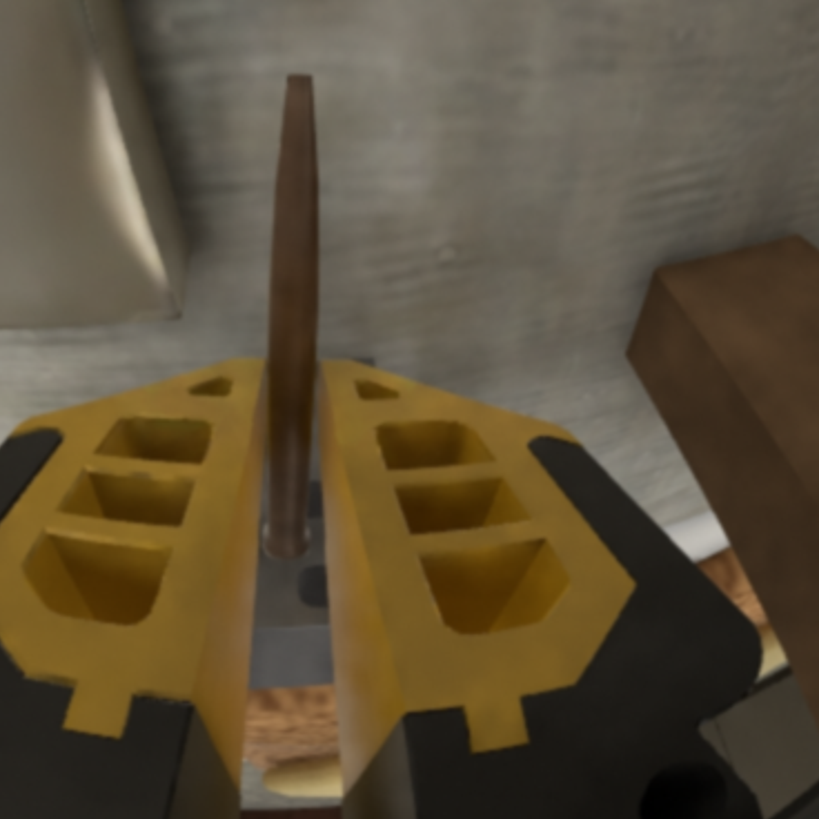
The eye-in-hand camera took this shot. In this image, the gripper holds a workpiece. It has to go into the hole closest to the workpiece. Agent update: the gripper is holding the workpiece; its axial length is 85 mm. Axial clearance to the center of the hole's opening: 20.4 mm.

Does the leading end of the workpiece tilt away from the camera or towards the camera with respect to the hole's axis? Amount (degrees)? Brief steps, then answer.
Leading end at (286, 545)
50 mm back along its center line: (292, 331)
If it were straight, that would be at (288, 370)
The difference has a component of 41.6 px away from the camera
At about 5.49 px/mm, that's 41.6 / 5.49 = 7.6 mm
Its tail end leans asin(7.6 / 50) = 9° that way, so its leading end points towards the camera
Answer: 9 deg towards
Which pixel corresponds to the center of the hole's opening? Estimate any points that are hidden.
(322, 585)
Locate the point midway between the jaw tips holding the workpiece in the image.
(289, 383)
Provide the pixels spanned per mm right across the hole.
5.0
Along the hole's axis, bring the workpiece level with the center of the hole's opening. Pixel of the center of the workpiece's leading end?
(285, 585)
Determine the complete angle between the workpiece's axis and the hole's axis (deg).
9
